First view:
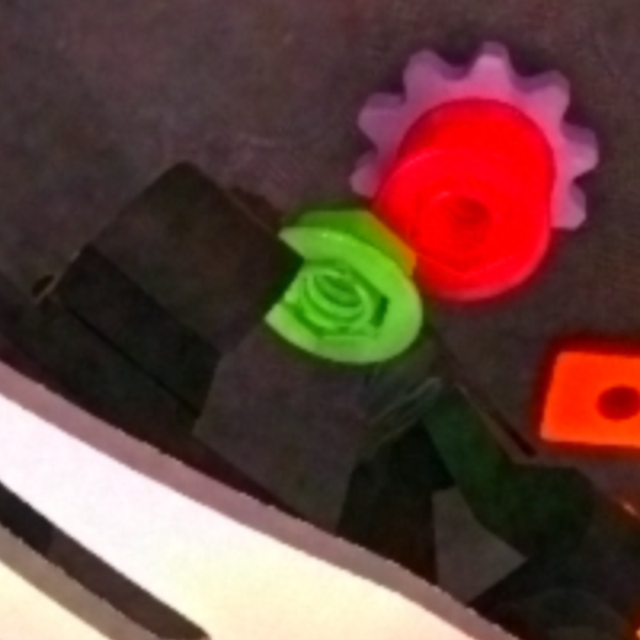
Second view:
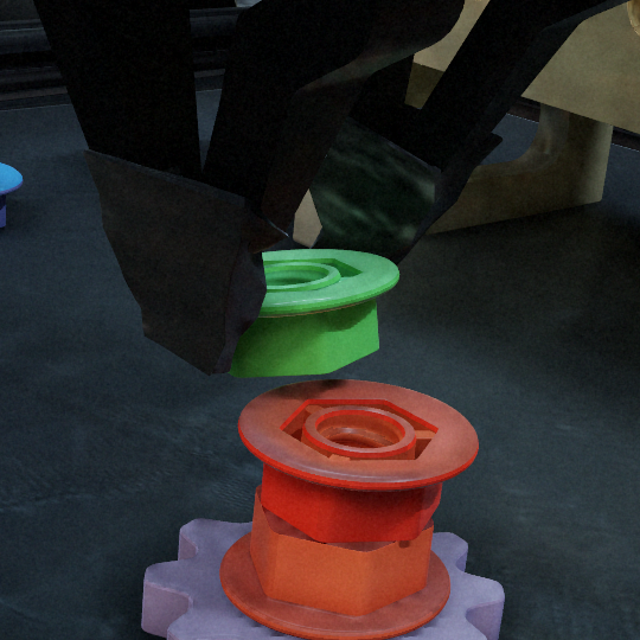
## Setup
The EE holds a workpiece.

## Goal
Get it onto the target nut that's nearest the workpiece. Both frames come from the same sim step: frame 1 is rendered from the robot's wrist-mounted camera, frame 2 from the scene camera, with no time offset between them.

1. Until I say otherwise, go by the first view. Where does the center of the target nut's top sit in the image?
[459, 227]
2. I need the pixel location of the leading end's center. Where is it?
[352, 258]
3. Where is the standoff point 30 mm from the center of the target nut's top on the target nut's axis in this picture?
[438, 320]
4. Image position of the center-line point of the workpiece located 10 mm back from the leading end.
[334, 292]
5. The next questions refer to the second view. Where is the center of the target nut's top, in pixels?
[360, 424]
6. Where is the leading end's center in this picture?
[293, 352]
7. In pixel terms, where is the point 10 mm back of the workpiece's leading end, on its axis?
[287, 290]
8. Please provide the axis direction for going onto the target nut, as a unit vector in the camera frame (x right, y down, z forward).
[-0.16, 0.92, 0.36]
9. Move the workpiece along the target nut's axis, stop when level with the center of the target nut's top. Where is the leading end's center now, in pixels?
[291, 367]
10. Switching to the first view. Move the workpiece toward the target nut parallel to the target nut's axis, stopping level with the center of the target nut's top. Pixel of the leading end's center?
[354, 251]
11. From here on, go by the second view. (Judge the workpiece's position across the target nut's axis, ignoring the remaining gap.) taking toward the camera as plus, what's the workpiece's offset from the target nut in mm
-18.7 mm
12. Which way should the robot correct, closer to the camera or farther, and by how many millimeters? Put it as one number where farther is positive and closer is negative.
-18.7 mm
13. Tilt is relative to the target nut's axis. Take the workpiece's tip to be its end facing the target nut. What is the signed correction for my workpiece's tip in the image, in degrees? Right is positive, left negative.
-10.4°
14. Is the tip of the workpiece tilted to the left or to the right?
The tip is tilted to the right.
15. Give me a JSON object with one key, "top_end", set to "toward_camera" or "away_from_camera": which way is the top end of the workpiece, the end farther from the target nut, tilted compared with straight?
{"top_end": "away_from_camera"}
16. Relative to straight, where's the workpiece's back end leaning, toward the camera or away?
It's leaning away from the camera.
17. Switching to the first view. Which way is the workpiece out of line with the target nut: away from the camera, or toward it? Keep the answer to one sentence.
It is out of line away from the camera.
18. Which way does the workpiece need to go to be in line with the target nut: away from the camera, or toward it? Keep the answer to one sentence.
It needs to go toward the camera.
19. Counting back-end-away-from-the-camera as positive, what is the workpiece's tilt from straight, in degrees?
10.7 degrees
